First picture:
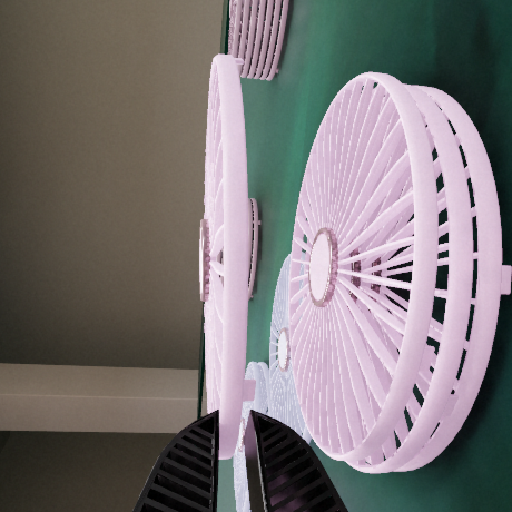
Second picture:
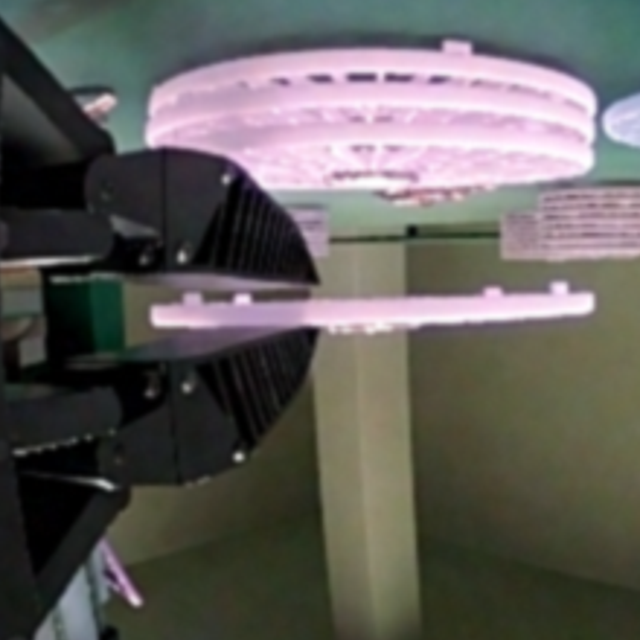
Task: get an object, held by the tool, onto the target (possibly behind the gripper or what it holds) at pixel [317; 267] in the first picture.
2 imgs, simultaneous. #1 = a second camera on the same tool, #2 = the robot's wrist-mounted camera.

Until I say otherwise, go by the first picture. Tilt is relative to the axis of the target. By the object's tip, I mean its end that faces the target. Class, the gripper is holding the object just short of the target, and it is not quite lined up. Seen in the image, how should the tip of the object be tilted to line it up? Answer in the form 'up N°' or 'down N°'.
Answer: down 3°
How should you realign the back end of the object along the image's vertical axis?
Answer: Tilt it up
